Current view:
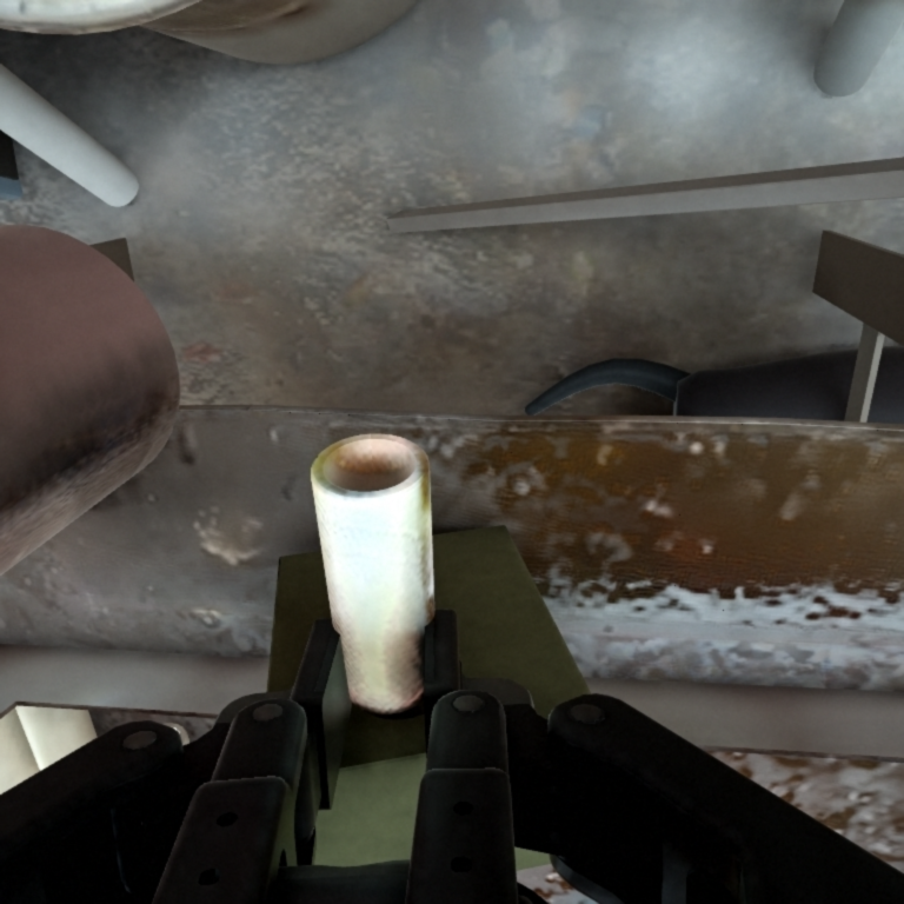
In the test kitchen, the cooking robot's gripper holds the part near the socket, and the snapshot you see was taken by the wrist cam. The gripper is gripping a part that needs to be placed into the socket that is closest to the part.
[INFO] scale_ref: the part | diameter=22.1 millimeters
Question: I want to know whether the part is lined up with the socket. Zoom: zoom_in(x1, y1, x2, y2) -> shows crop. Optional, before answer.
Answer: zoom_in(130, 330, 650, 850)
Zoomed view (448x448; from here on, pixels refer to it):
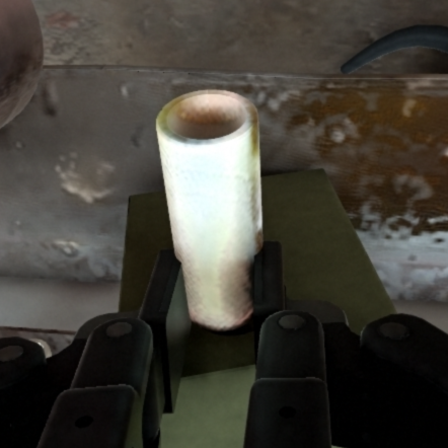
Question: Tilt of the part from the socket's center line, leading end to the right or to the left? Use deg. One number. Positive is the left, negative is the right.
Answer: 1
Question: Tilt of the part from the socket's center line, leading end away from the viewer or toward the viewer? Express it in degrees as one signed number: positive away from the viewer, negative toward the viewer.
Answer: 11
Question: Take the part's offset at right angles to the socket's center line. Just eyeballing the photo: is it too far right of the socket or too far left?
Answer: It's too far left.
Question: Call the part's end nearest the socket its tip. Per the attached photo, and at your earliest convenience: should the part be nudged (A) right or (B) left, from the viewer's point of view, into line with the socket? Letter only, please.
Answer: A
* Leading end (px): (223, 297)
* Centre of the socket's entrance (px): (235, 304)
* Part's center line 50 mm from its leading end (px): (210, 150)
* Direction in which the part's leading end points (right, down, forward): [0.01, 0.83, 0.55]
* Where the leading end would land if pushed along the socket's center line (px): (224, 306)
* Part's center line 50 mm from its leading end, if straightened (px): (203, 129)
